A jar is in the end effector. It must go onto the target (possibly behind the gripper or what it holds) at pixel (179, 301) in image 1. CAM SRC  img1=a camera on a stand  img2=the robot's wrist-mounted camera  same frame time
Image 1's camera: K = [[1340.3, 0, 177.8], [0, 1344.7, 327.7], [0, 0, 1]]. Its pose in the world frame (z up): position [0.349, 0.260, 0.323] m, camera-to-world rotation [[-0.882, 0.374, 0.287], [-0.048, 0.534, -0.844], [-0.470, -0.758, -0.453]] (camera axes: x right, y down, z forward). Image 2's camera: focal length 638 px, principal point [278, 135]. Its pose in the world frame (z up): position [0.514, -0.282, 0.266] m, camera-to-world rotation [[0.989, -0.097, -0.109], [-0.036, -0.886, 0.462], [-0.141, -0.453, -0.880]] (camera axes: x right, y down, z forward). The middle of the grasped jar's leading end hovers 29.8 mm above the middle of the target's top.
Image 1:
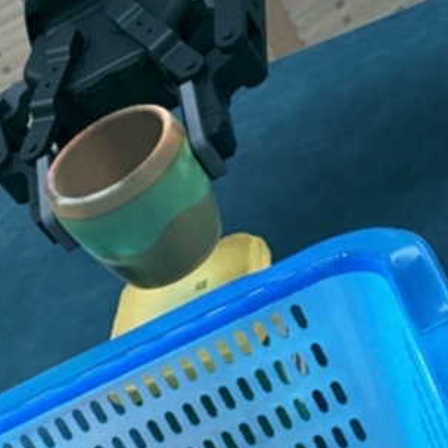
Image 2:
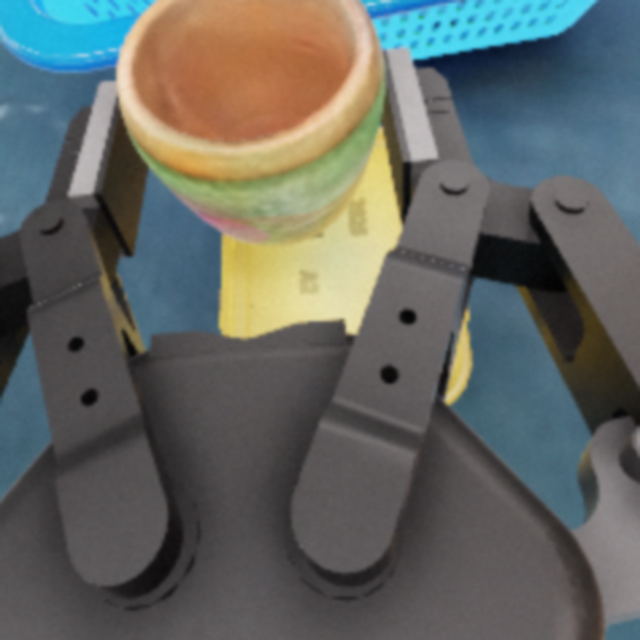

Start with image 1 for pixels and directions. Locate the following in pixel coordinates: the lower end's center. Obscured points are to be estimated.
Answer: [173, 250]
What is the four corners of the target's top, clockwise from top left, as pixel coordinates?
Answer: [122, 279], [252, 223], [247, 327], [100, 386]
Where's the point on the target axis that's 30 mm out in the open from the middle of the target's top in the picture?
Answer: [145, 245]
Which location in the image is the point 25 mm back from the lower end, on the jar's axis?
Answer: [142, 205]
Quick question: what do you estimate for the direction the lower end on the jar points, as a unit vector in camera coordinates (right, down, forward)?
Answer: [0.48, 0.67, 0.57]
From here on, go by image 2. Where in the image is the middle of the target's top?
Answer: [336, 254]
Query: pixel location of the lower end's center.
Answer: [277, 175]
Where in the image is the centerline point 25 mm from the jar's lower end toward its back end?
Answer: [263, 122]
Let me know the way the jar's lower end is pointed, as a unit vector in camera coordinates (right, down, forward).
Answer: [0.14, 0.58, 0.80]
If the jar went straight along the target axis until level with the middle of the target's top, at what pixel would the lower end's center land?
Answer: [290, 212]
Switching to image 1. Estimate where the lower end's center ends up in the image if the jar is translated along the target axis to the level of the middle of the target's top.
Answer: [207, 307]
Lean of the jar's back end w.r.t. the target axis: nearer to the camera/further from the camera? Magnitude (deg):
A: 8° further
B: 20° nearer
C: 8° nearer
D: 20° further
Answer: C
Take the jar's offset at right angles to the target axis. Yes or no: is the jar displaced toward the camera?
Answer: Yes
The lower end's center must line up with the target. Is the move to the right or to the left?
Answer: Left
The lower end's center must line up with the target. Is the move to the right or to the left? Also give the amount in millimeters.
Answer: 8.5 mm left
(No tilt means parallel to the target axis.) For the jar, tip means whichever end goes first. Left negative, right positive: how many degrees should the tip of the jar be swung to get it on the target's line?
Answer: -3°
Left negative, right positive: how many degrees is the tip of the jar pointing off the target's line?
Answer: 3°
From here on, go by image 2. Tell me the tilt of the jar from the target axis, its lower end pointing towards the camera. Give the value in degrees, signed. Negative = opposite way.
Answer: 8
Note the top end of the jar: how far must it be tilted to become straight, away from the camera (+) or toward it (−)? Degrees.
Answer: -8°
